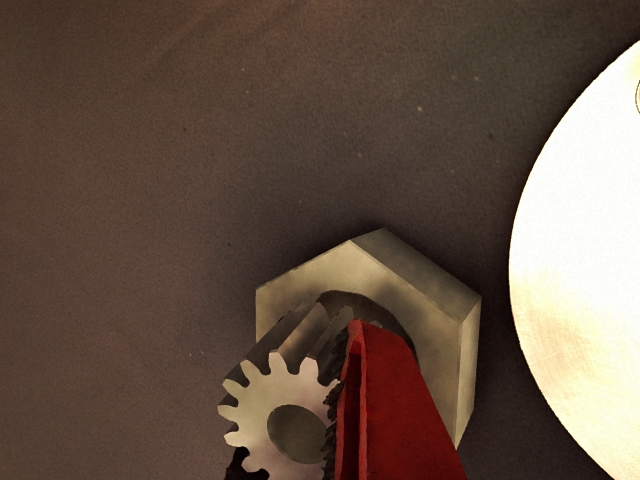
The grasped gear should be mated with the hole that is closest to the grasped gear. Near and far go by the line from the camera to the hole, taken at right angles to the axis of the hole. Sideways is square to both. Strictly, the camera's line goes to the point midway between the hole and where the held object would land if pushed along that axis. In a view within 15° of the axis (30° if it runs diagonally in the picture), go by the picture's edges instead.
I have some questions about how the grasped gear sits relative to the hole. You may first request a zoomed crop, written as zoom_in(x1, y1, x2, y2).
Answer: zoom_in(220, 220, 480, 480)
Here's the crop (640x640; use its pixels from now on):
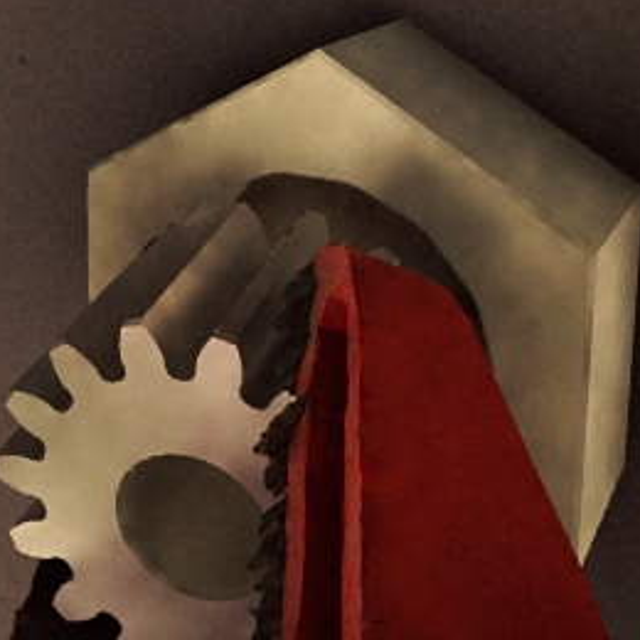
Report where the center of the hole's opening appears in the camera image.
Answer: [309, 358]
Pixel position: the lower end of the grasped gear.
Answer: [284, 377]
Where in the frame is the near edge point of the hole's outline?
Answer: [438, 245]
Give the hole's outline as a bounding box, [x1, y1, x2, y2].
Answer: [148, 172, 492, 538]
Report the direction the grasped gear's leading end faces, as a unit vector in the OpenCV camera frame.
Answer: [0.36, -0.30, 0.88]
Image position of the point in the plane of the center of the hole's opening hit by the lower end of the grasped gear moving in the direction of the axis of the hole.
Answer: [306, 357]
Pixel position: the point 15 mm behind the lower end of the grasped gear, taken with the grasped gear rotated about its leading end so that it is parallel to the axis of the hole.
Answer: [217, 435]
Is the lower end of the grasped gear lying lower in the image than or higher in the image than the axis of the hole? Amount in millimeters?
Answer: higher, 0.3 mm
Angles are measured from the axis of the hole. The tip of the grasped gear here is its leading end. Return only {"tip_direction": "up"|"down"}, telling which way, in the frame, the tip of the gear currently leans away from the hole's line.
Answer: {"tip_direction": "up"}
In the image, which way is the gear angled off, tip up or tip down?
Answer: Tip up
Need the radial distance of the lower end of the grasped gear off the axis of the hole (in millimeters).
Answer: 0.3 mm
